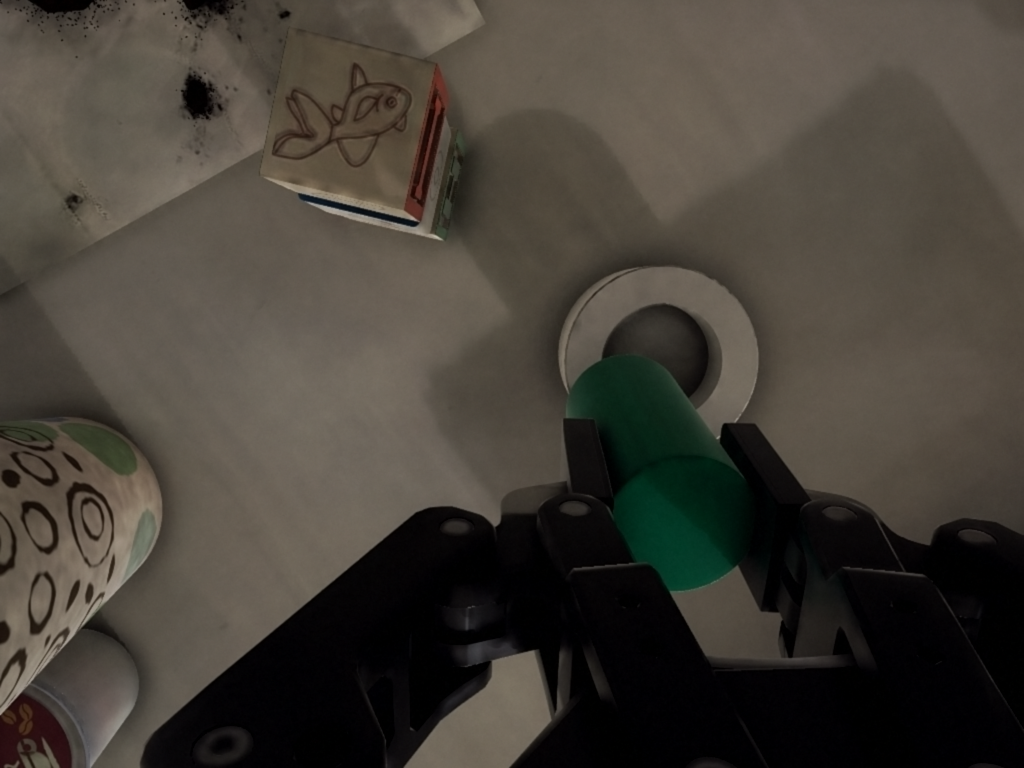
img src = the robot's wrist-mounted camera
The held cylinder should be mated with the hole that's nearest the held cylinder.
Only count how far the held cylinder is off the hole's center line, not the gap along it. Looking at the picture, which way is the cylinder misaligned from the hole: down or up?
Down
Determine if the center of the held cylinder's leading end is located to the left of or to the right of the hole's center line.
Left
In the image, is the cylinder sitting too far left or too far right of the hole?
Left
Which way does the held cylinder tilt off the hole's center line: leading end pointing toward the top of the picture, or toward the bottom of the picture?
Up
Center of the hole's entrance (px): (661, 362)
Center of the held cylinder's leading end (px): (623, 407)
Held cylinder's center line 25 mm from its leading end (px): (640, 448)
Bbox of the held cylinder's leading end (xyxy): [566, 353, 679, 458]
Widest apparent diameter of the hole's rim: 122 px
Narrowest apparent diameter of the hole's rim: 116 px
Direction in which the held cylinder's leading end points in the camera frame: [-0.03, -0.35, 0.94]
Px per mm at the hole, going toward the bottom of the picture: 3.6
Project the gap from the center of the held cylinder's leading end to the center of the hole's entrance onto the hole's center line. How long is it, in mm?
Can't tell exactly from nearly end-on: probably 15 to 38 mm. A look from the side would help.
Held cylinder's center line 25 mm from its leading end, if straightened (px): (638, 423)
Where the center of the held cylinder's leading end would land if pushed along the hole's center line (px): (612, 395)
